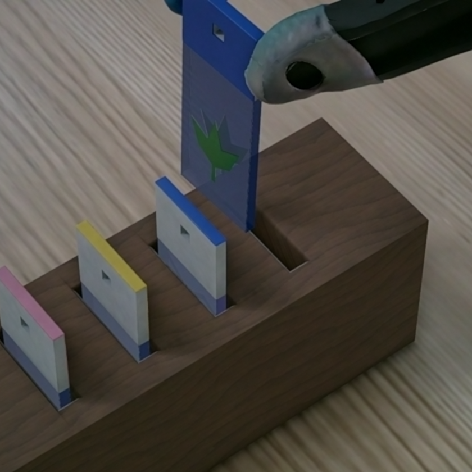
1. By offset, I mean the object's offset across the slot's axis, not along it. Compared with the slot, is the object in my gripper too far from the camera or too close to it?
It's too far from the camera.
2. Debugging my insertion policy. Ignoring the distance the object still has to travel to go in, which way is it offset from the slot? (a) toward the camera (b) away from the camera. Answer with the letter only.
b
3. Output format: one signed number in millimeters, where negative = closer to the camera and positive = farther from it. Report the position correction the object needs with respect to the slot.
-7.4
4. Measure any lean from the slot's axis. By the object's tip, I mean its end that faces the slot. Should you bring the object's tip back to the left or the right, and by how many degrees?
The right, 2°
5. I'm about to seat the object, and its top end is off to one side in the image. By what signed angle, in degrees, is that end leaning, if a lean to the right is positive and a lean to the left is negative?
2°
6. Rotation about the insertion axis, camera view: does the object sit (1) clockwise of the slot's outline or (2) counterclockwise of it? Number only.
2
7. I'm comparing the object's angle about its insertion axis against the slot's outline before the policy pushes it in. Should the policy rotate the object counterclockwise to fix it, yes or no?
No.
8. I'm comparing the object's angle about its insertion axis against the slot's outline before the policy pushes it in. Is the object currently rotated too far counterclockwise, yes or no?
Yes.
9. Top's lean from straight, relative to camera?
3° toward the camera.
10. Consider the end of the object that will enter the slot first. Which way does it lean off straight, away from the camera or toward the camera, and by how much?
Away from the camera, 3°
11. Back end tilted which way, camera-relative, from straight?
Toward the camera.
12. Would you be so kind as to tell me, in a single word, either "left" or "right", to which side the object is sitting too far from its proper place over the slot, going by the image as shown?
left
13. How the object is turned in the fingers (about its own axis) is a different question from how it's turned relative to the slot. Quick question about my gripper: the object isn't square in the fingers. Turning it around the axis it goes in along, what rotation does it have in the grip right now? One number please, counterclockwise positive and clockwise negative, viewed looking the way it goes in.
7°
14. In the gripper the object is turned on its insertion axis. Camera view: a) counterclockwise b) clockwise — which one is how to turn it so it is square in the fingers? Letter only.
b
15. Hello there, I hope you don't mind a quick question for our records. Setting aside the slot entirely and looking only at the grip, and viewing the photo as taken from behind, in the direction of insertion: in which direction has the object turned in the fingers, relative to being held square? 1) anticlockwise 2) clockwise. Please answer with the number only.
1
